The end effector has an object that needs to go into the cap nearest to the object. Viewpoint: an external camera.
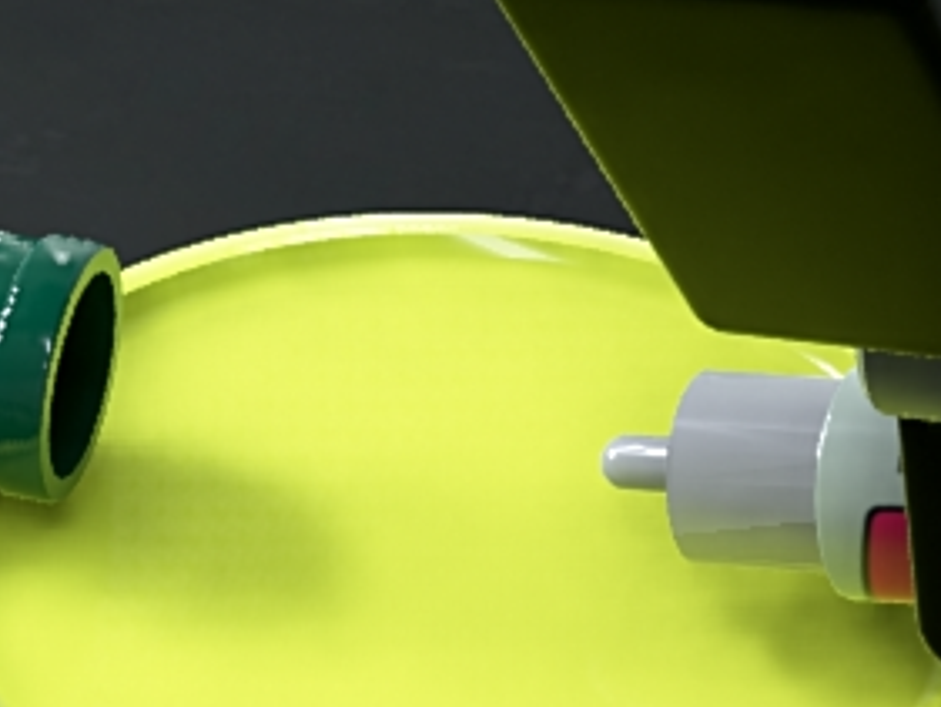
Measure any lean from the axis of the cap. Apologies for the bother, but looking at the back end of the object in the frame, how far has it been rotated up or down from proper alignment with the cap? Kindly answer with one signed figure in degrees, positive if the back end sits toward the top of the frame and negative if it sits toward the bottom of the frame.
+8°

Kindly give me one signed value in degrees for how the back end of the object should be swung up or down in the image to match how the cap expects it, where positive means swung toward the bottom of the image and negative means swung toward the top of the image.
+8°

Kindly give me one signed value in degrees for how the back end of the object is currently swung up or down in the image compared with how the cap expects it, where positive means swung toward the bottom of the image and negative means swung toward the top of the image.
-8°

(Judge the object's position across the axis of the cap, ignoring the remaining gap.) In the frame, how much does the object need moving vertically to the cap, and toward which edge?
1 mm, toward the bottom edge

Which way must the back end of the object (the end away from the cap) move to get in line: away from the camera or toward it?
Away from the camera

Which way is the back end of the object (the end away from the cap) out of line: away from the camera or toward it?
Toward it

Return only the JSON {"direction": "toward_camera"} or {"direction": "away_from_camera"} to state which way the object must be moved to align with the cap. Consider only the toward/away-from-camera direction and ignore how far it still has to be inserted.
{"direction": "toward_camera"}
